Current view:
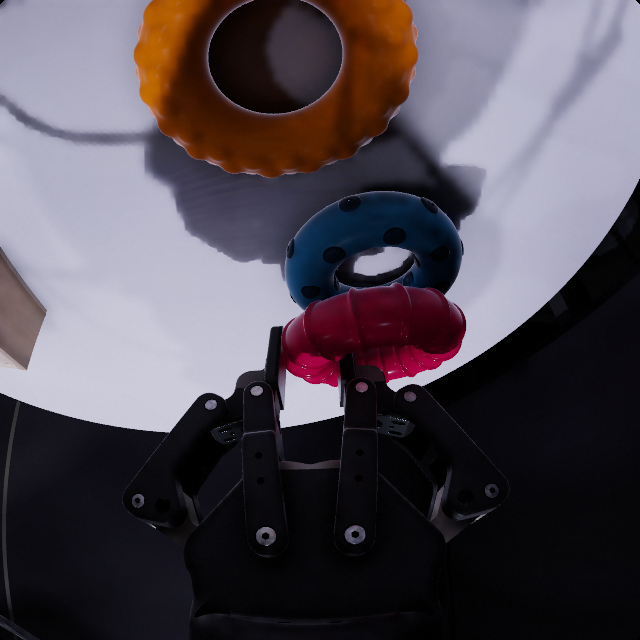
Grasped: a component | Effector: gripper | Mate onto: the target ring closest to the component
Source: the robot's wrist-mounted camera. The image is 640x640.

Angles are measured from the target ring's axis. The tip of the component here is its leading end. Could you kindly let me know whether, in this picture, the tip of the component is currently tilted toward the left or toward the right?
The tip is tilted toward the right.
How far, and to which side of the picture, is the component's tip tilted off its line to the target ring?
2° to the right
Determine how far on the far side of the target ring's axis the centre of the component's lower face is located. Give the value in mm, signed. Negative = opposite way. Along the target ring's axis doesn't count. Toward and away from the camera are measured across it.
13.2
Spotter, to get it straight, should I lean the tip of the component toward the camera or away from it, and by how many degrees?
Away from the camera, 8°
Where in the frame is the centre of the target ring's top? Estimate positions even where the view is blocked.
(380, 290)
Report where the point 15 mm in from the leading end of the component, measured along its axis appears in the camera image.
(374, 347)
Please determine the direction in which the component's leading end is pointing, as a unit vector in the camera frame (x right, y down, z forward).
[-0.08, -0.91, 0.41]
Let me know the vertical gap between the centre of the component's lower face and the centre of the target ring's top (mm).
7.7
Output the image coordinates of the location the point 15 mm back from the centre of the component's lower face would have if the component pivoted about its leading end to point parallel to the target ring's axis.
(375, 345)
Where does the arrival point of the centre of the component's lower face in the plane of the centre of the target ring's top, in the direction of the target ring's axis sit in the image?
(367, 308)
